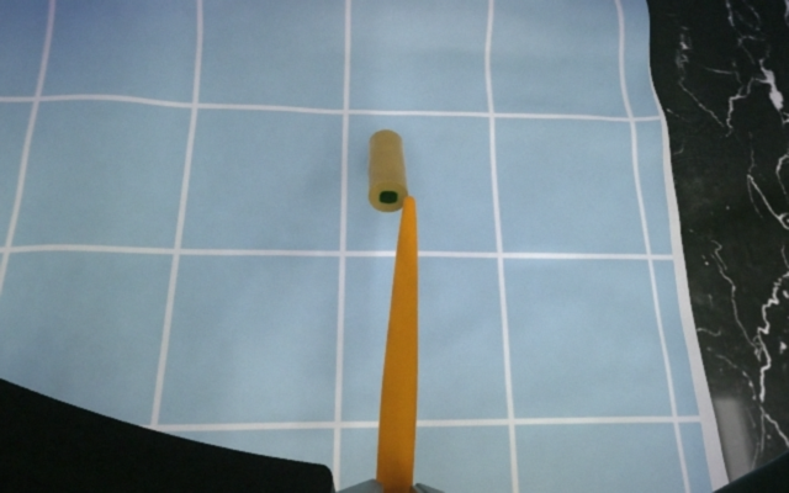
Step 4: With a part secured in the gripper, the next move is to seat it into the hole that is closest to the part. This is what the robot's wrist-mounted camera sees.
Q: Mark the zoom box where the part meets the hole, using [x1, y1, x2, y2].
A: [350, 140, 480, 270]
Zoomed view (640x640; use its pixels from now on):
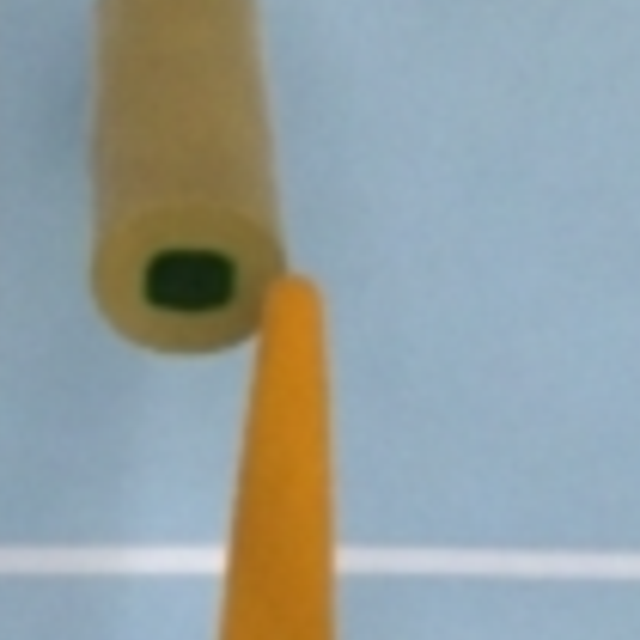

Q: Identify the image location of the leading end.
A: (295,282)

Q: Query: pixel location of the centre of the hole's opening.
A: (189,282)

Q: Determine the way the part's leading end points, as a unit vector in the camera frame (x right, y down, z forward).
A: [0.06, -0.76, 0.65]

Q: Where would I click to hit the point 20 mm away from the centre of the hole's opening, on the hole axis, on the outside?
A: (198,454)

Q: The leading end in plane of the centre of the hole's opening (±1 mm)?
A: No

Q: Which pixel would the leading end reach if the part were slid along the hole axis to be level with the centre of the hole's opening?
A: (289,228)

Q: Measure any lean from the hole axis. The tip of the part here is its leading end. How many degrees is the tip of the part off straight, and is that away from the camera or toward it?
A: 3°, toward the camera

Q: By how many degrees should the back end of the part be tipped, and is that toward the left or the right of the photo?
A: 6°, toward the right.

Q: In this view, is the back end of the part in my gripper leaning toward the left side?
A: Yes

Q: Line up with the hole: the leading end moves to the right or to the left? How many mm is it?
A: 8.3 mm left

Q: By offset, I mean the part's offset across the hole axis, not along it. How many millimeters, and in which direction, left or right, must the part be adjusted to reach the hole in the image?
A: 8.3 mm, left

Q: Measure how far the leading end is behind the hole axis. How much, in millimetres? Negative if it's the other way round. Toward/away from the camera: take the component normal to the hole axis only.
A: -4.6

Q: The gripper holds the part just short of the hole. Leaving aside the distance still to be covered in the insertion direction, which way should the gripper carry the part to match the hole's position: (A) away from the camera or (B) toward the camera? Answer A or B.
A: A
